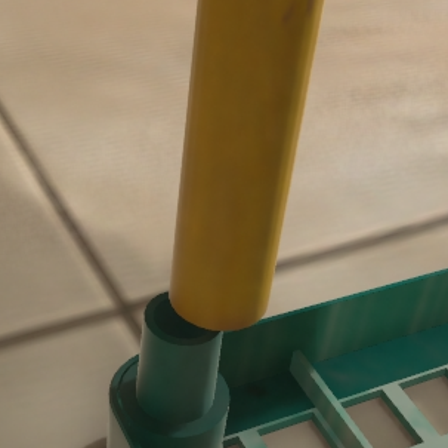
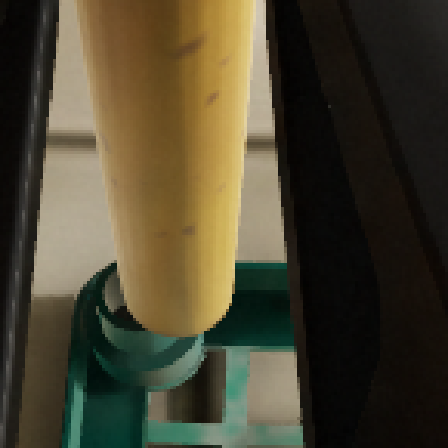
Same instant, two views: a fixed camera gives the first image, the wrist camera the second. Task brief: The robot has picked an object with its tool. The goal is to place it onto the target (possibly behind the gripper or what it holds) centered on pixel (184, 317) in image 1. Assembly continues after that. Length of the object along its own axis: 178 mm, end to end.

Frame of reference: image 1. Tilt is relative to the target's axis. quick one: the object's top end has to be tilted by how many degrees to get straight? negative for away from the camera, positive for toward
+2°
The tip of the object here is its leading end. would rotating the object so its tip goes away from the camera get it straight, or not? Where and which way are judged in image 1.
yes
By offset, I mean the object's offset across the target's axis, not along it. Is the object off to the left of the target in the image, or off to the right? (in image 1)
It's off to the right.
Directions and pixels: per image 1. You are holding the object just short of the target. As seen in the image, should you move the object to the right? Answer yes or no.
No
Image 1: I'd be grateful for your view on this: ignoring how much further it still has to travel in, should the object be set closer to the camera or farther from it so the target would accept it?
closer
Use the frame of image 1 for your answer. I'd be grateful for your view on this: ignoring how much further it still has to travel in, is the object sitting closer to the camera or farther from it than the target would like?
farther
